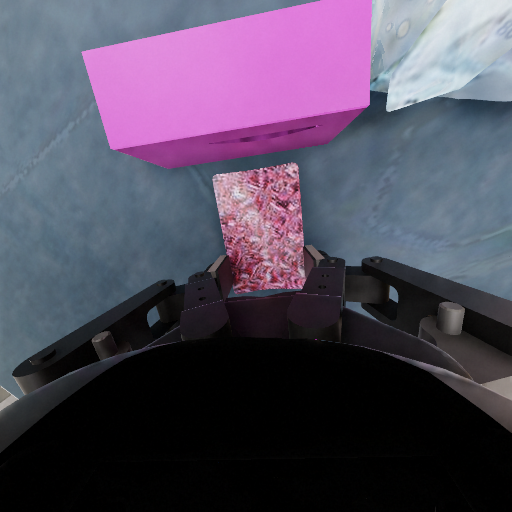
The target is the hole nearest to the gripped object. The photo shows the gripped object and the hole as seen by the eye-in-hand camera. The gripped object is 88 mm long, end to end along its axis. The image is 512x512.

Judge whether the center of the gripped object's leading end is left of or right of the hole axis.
Left
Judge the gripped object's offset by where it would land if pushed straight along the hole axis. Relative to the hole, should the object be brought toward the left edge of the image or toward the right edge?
It should be brought toward the right edge.
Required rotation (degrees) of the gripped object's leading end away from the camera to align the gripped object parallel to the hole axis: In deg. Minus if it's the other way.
1
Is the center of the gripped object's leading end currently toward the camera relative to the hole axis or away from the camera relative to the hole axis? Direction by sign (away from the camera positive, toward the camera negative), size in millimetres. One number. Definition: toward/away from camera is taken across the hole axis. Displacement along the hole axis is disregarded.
21.5
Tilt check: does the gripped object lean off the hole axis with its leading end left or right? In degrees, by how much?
Left, 1°
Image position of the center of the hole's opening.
(264, 137)
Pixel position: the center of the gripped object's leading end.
(253, 168)
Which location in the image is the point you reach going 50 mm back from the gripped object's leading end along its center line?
(263, 243)
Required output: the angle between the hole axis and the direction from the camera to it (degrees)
74°
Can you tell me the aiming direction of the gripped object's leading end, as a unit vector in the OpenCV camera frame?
[-0.14, -0.95, -0.28]
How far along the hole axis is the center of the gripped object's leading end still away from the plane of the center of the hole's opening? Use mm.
10.9 mm
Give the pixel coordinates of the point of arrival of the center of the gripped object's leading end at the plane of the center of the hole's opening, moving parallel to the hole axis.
(251, 150)
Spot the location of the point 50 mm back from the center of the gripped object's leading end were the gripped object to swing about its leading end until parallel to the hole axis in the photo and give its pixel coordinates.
(263, 243)
